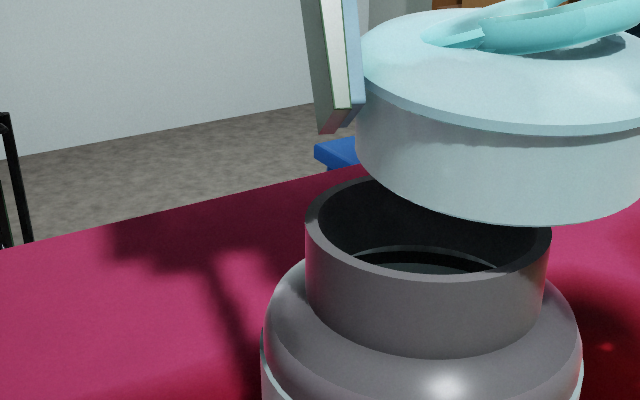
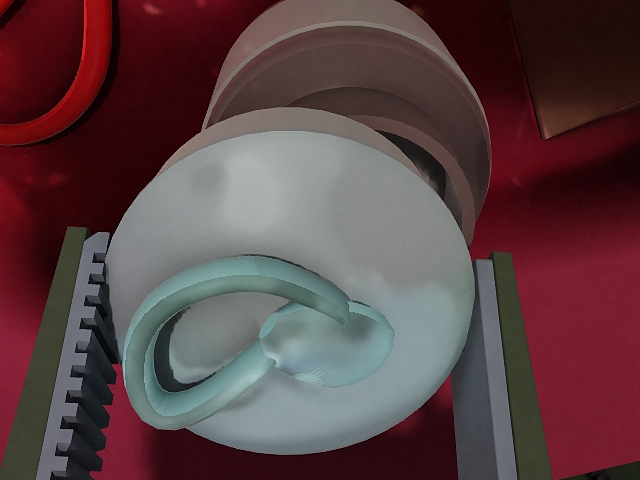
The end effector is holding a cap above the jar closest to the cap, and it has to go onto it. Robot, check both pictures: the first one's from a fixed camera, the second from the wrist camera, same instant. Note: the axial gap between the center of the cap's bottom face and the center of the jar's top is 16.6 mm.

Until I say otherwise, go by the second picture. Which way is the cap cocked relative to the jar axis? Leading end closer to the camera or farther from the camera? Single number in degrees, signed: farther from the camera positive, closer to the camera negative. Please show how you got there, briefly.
If it were straight, the cap would be seen about 32° from end-on
It's seen about 26° from end-on
Its back end leans 32 - 26 = 6° closer to the camera, so its leading end points farther from the camera
Final answer: 6
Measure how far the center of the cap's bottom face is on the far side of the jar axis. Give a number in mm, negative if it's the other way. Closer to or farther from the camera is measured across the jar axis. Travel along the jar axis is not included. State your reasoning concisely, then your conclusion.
The second picture: leading end at [290, 256], jar at [353, 231]
The first picture: leading end at [496, 152], jar at [425, 218]
Let g be the gap along the axis, d the offset away from the second picture's camera, and s the offset to the right in the second picture
s ≈ -14.1 mm
In the second picture it looks 3.5 mm out along the axis: 0.5 g + 0.86 d + 0.08 s = 3.5
In the first picture it looks 15.9 mm out along the axis: 0.9 g + 0.4 d - 0.19 s = 15.9
Solving: g = 16.6 mm, d = -4.3 mm
Final answer: -4.3
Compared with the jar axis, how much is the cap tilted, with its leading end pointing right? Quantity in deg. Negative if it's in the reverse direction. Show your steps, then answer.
Leading end at [290, 256]
30 mm back along its center line: [289, 335]
If it were straight, that would be at [288, 349]
The difference has a component of 2.4 px right
At about 5.86 px/mm, that's 2.4 / 5.86 = 0.4 mm
Its back end leans asin(0.4 / 30) = 1° that way, so its leading end points left
Final answer: -1
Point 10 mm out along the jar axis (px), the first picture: [428, 179]
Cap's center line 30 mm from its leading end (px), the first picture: [517, 20]
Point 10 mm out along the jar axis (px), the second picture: [356, 253]
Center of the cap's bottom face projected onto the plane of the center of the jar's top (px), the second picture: [291, 218]
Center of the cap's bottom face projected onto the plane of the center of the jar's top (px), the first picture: [489, 218]
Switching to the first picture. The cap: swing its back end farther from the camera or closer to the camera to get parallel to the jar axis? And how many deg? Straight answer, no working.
Farther, 5 degrees
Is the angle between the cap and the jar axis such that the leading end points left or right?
Left
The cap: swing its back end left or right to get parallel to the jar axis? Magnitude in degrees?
Left, 2 degrees
